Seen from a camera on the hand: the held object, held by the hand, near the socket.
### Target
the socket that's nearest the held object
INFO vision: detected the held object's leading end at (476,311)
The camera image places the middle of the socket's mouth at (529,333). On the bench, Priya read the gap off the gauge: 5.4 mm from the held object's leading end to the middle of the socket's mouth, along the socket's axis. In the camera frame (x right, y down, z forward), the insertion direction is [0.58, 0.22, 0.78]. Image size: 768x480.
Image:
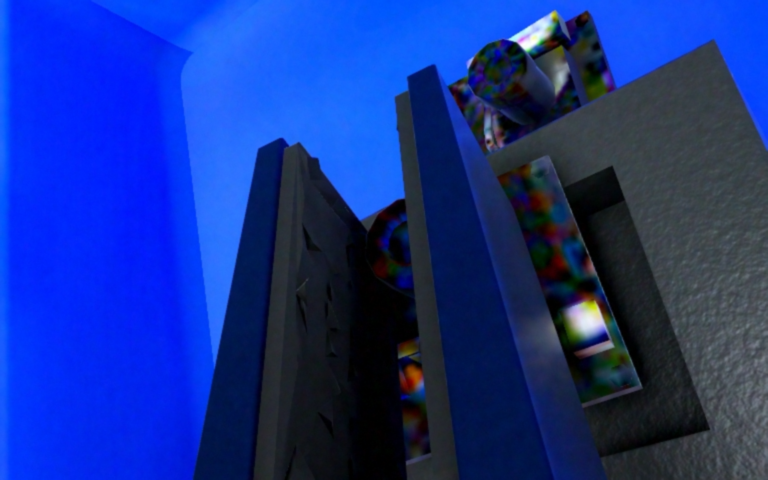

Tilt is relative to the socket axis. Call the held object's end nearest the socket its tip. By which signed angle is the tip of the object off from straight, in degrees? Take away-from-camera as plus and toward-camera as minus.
+8°
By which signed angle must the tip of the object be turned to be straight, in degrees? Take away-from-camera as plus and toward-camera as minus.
-8°
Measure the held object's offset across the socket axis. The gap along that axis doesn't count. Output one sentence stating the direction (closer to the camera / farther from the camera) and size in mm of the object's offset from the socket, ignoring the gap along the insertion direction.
The object is 7.0 mm farther from the camera.
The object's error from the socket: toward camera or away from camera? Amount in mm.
Away from camera, 7.0 mm.
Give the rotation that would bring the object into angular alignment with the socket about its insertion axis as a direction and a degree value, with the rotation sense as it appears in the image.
clockwise 3 deg
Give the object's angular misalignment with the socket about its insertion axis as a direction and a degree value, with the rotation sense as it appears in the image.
anticlockwise 3 deg
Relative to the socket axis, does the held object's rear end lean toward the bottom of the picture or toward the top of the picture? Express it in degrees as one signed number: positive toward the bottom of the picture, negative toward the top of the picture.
-9
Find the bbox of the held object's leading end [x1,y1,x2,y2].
[347, 162, 642, 468]
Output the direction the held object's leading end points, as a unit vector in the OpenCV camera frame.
[0.42, 0.34, 0.84]
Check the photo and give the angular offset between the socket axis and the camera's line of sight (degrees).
26
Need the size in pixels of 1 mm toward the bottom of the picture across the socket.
6.5
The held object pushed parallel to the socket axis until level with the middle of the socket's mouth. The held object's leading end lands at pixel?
(492,315)
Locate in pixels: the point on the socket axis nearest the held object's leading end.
(514,329)
